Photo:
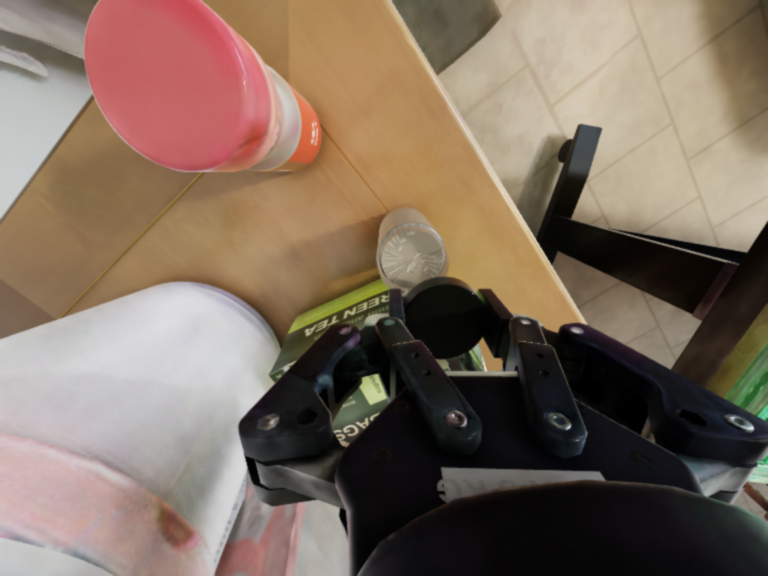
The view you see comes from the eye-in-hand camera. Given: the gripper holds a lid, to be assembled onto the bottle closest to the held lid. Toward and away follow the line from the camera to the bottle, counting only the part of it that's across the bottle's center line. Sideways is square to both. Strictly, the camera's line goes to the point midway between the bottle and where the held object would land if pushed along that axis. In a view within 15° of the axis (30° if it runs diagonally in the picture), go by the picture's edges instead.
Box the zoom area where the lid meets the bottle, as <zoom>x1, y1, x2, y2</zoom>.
<zoom>320, 190, 540, 410</zoom>
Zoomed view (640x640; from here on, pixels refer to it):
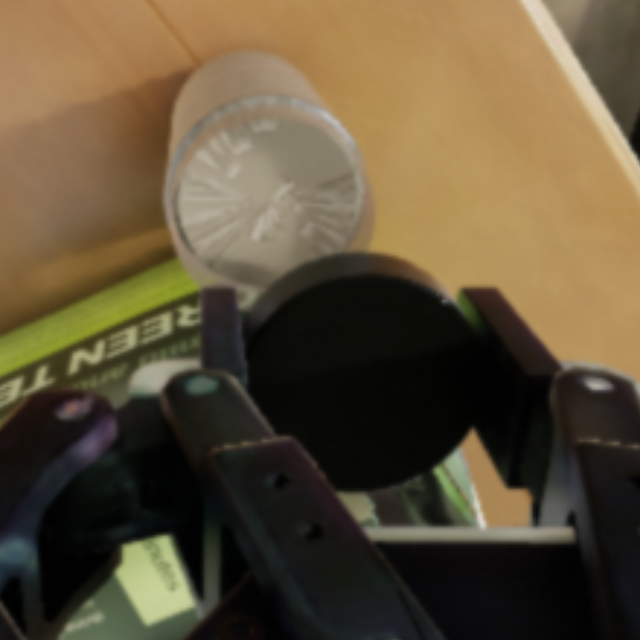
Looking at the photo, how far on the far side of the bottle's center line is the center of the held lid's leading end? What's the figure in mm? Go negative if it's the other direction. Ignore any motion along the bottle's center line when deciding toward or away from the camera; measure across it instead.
+29
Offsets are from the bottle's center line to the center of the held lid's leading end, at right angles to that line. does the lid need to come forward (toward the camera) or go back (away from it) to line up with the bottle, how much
forward, 29 mm
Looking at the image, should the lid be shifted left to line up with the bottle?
Yes
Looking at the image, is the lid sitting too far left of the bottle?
No
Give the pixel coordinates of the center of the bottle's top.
(267, 202)
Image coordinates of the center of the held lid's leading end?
(350, 360)
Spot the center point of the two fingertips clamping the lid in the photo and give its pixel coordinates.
(343, 331)
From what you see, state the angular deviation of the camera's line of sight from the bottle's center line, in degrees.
17.6°
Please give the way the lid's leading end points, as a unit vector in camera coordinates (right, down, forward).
[0.01, -0.39, 0.92]
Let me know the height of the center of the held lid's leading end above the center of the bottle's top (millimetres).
22 mm
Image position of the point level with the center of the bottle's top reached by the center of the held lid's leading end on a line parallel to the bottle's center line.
(332, 313)
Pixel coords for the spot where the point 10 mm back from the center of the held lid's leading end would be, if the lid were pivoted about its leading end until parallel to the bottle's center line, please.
(359, 385)
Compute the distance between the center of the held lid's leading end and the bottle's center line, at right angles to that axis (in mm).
29 mm
